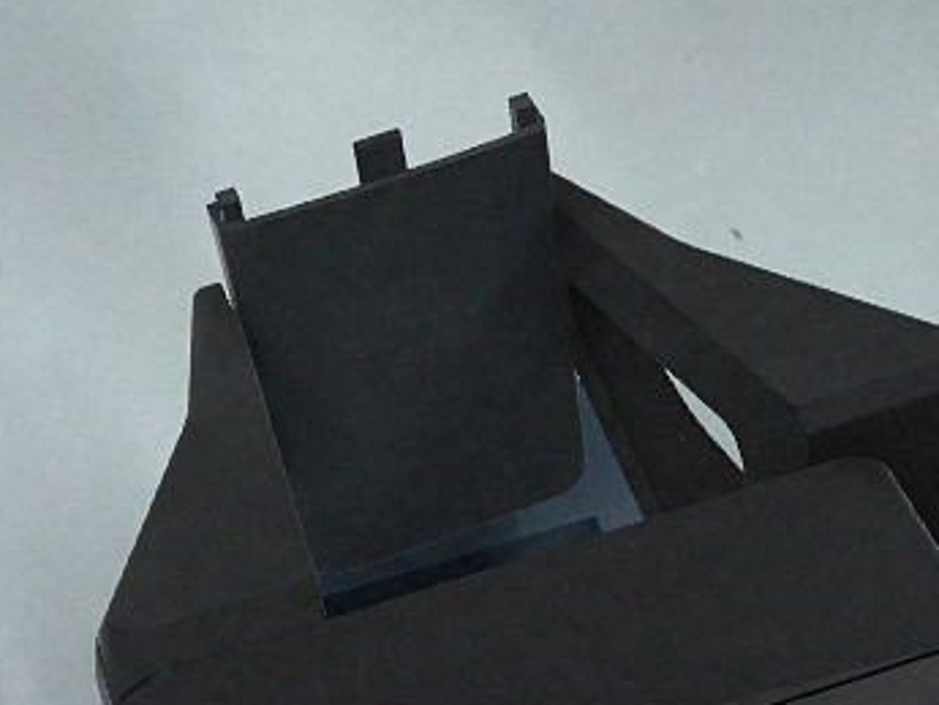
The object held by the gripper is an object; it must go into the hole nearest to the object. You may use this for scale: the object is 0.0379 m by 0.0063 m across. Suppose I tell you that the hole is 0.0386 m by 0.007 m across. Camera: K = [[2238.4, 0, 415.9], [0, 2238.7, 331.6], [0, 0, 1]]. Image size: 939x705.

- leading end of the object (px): (446, 524)
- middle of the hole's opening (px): (467, 578)
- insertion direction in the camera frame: [-0.01, 0.61, 0.79]
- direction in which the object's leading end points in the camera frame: [0.14, 0.73, 0.67]
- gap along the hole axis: 11.5 mm
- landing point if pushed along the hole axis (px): (444, 572)
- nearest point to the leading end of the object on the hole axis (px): (470, 530)
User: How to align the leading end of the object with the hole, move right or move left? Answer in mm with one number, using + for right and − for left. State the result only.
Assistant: 3.0
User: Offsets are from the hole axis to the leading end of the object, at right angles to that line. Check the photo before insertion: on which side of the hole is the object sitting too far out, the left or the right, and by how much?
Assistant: The left, 3.0 mm
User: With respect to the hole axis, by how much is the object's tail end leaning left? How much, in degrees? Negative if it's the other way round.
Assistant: 9
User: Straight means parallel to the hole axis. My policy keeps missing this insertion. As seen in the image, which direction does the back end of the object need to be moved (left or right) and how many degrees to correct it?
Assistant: Right, 9 degrees
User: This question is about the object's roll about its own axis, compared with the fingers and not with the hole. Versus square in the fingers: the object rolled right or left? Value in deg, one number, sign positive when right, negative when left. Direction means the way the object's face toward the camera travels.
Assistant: 2
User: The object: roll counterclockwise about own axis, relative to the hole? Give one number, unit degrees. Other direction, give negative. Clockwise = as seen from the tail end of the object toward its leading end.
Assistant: 0
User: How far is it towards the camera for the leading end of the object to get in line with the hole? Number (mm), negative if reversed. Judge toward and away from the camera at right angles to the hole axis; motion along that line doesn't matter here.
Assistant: 0.6
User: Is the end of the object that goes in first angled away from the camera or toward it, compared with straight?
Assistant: toward
